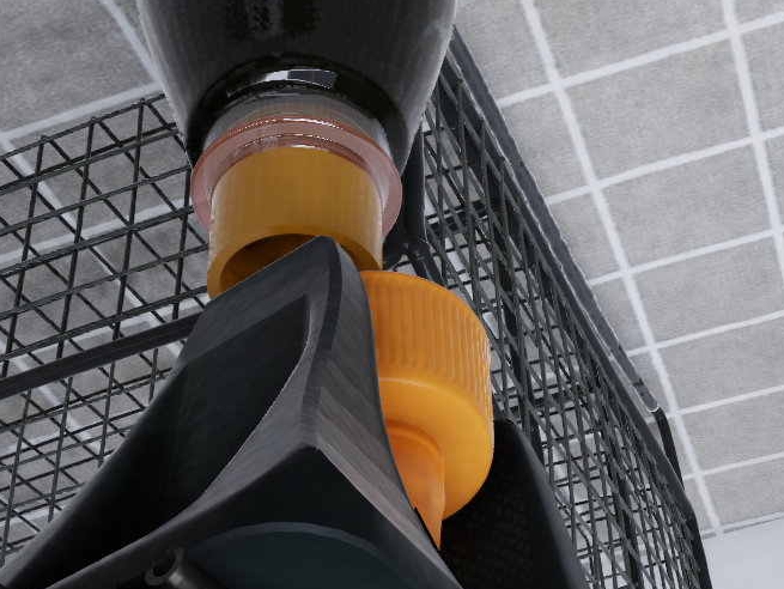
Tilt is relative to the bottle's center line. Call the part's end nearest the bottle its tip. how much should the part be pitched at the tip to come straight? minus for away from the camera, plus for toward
+9.2°

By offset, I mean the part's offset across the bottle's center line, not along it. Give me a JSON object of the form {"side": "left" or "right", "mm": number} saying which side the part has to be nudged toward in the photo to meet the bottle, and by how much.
{"side": "left", "mm": 11}

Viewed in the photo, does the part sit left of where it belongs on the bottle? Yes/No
No
